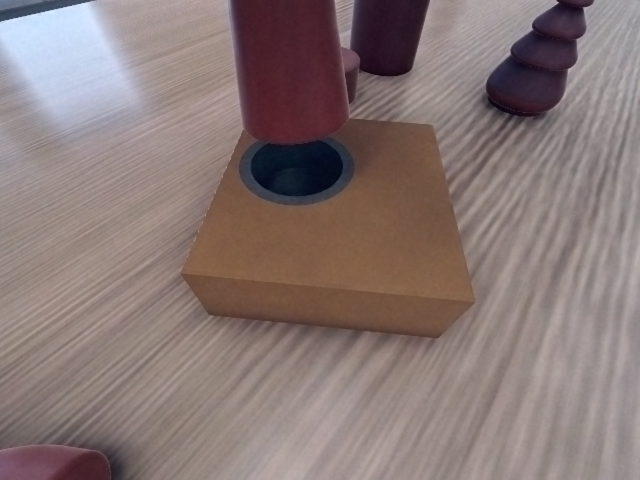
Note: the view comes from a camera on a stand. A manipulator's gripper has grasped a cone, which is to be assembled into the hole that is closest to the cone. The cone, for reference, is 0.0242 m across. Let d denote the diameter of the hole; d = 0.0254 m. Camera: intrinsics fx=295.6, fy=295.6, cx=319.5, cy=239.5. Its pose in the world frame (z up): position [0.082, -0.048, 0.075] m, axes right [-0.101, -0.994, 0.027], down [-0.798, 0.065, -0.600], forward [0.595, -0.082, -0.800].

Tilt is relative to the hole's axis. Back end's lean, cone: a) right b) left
b
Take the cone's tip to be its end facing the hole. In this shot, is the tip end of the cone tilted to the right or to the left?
It's tilted to the right.
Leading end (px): (296, 116)
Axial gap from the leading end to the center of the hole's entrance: 16.2 mm
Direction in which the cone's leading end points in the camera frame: [0.07, 0.66, 0.75]
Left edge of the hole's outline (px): (250, 164)
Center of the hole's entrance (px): (297, 163)
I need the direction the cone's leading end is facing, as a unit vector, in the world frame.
[-0.09, -0.08, -0.99]
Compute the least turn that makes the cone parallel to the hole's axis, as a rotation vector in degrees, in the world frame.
[5, -5, 0]
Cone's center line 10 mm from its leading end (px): (289, 68)
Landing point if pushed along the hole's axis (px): (298, 172)
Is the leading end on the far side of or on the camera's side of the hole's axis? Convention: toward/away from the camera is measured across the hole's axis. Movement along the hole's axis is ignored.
Camera's side
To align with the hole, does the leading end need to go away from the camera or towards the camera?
Away
